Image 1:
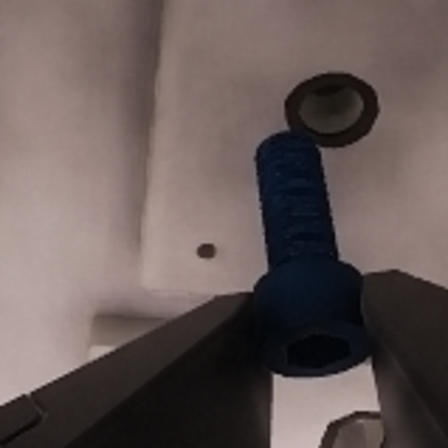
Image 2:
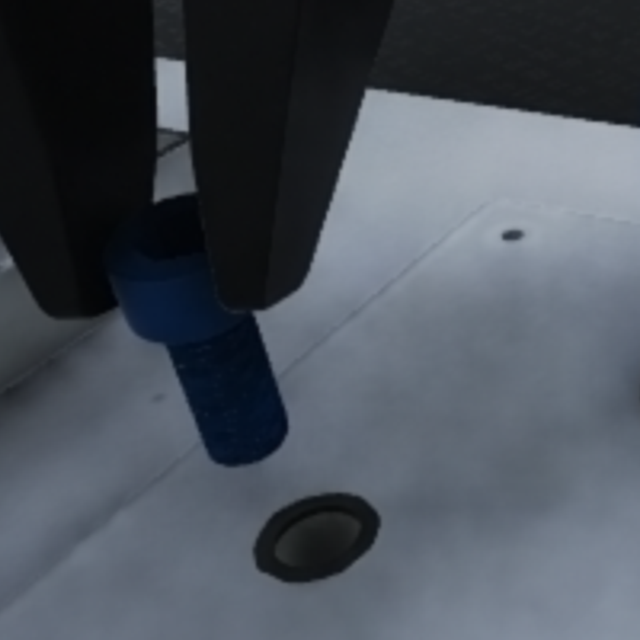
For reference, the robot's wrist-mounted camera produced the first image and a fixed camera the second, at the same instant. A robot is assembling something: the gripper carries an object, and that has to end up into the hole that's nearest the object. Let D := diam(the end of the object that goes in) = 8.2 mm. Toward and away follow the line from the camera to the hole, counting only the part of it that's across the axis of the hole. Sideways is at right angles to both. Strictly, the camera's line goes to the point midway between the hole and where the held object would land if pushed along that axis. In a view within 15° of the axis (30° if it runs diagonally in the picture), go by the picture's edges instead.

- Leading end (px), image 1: [287, 153]
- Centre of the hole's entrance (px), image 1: [331, 111]
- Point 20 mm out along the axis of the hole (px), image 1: [349, 211]
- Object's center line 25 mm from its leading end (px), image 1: [313, 327]
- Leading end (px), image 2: [249, 437]
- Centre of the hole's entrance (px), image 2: [317, 535]
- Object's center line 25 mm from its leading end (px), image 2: [185, 258]
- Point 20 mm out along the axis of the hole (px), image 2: [283, 379]
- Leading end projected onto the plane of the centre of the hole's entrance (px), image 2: [267, 516]
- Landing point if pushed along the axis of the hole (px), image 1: [281, 104]

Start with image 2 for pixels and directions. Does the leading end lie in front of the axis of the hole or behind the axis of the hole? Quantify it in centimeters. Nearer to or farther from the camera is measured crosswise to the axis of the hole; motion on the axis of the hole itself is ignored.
Behind, 0.6 cm

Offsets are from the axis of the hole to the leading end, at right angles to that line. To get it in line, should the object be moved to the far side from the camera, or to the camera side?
To the camera side, 6 mm.

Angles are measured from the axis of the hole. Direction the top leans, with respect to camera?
Toward the camera.

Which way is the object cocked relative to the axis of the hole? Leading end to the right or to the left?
Right

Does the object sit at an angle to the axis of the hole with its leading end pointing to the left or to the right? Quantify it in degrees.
Right, 4°

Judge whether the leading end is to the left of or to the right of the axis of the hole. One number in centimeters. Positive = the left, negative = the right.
+0.4

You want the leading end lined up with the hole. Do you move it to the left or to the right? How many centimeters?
Right, 0.4 cm

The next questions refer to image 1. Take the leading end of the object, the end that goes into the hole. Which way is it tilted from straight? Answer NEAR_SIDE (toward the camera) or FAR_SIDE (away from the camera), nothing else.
NEAR_SIDE

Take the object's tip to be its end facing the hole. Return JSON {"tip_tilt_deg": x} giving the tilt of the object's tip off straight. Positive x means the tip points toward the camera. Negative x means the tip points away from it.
{"tip_tilt_deg": 11}

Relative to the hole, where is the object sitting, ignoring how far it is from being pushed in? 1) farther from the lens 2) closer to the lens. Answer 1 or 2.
2
